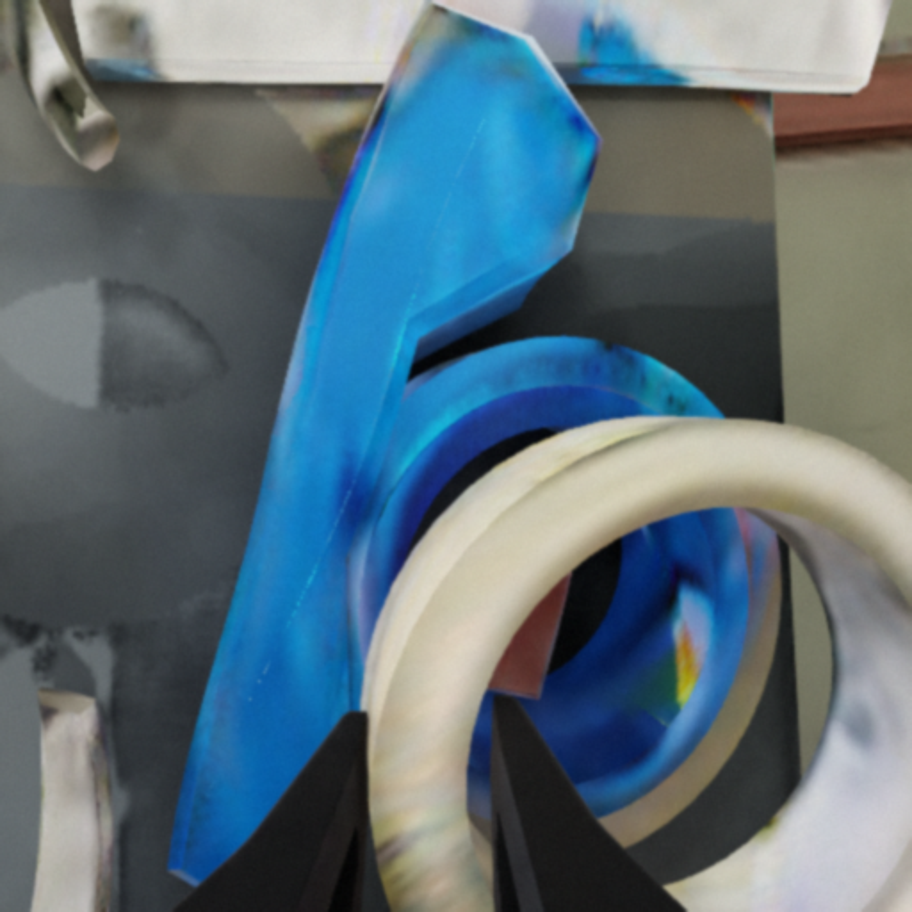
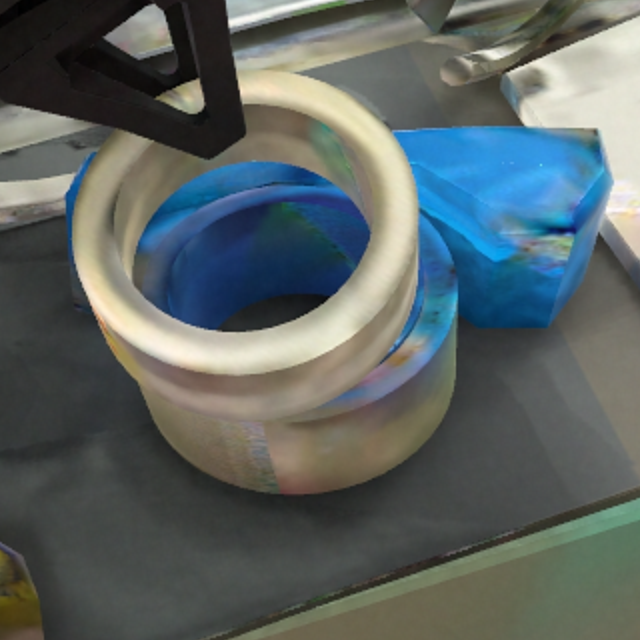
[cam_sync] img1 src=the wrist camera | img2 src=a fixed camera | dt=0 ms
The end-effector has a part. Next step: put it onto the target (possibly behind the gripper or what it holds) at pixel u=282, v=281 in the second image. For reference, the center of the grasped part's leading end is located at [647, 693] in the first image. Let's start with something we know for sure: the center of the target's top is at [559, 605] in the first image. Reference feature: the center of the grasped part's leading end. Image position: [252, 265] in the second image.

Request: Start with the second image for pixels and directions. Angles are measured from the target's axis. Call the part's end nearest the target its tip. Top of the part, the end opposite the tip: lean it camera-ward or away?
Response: Away

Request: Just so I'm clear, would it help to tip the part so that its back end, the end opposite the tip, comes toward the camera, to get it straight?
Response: No

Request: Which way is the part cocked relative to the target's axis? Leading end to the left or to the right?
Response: Right

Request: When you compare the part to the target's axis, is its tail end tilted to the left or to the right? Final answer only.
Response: Left

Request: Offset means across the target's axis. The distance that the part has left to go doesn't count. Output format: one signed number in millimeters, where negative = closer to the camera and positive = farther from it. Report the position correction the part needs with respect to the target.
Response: 11.1

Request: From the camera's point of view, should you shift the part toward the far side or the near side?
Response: The far side

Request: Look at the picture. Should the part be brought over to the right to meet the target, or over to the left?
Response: right

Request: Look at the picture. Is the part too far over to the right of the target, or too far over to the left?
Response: left
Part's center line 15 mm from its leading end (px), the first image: [694, 730]
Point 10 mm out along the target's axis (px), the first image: [575, 615]
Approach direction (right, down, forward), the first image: [-0.15, 0.00, 0.99]
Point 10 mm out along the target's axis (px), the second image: [281, 261]
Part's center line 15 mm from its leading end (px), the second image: [246, 237]
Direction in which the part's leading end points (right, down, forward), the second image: [0.13, 0.43, 0.89]
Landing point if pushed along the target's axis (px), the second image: [256, 312]
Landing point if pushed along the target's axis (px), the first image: [602, 658]
